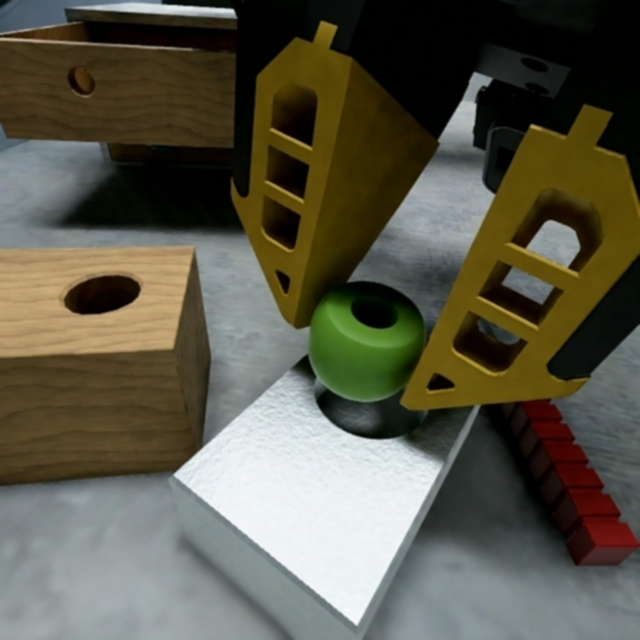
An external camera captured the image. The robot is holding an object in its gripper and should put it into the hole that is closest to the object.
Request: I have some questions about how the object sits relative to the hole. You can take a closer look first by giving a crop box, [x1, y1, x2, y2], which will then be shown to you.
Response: [230, 250, 470, 490]
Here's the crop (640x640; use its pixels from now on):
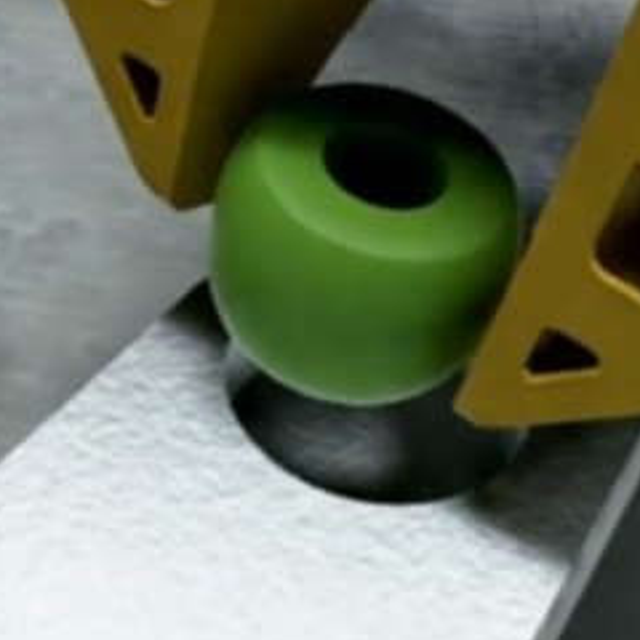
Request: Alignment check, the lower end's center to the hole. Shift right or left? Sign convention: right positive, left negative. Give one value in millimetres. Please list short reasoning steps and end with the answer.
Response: Lower end at (338, 308), hole at (376, 376)
Gap along the axis ≈ 6.9 mm
Pushed straight in, it lands at (331, 355)
Its miss has a component of 48.3 px left
Scale that way ≈ 9.75 px/mm
Offset = 48.3 / 9.75 = 5.0 mm
=> 5.0
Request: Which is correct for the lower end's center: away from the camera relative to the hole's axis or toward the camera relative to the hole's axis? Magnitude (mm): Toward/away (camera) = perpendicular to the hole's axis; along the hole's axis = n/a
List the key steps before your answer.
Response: Lower end at (338, 308), hole at (376, 376)
Gap along the axis ≈ 6.9 mm
Pushed straight in, it lands at (331, 355)
Its miss has a component of 12.2 px away from the camera
Scale that way ≈ 7.09 px/mm
Offset = 12.2 / 7.09 = 1.7 mm
=> Away, 1.7 mm
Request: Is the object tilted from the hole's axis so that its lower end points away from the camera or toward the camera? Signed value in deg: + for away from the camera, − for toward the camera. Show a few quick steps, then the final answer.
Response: Lower end at (338, 308)
10 mm back along its center line: (361, 239)
If it were straight, that would be at (349, 232)
The difference has a component of 4.1 px toward the camera
At about 6.8 px/mm, that's 4.1 / 6.8 = 0.6 mm
Its tail end leans asin(0.6 / 10) = 3° that way, so its lower end points away from the camera
=> 3
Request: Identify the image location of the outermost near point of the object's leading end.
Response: (318, 407)
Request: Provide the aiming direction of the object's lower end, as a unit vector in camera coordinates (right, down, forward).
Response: [-0.15, 0.72, 0.67]
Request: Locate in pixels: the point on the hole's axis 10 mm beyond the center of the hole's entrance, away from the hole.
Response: (389, 306)
